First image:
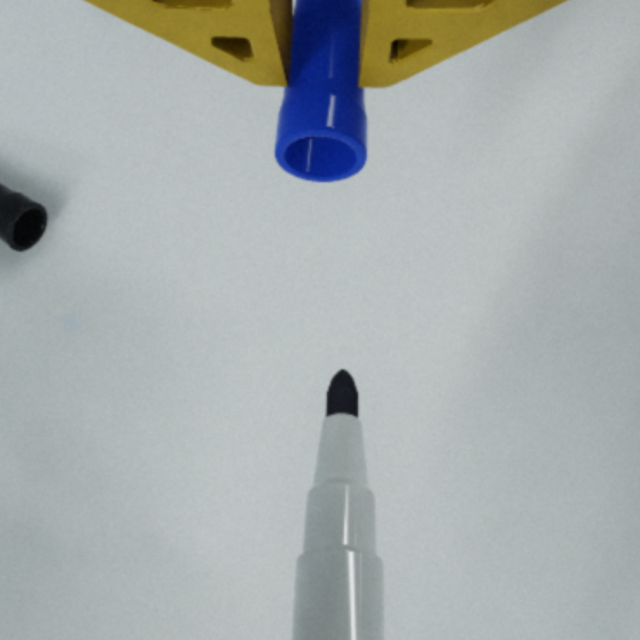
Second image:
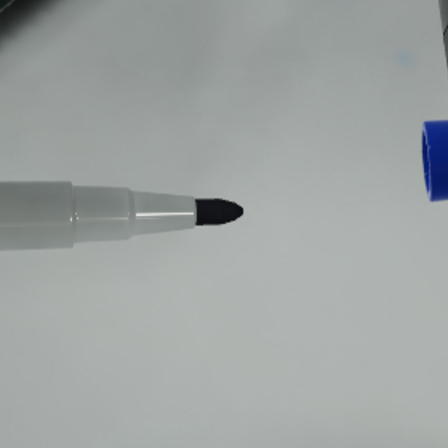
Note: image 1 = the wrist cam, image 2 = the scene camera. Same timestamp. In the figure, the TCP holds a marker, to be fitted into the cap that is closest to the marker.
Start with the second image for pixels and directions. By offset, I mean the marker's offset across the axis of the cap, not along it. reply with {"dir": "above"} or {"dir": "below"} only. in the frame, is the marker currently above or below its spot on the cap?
{"dir": "below"}
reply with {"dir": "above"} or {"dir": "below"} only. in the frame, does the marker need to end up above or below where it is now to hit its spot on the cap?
{"dir": "above"}
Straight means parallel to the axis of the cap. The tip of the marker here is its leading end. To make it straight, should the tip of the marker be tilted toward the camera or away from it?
The tip should be tilted 15° toward the camera.
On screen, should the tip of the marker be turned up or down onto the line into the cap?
up
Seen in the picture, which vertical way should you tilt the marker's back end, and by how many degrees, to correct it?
Down, 4°
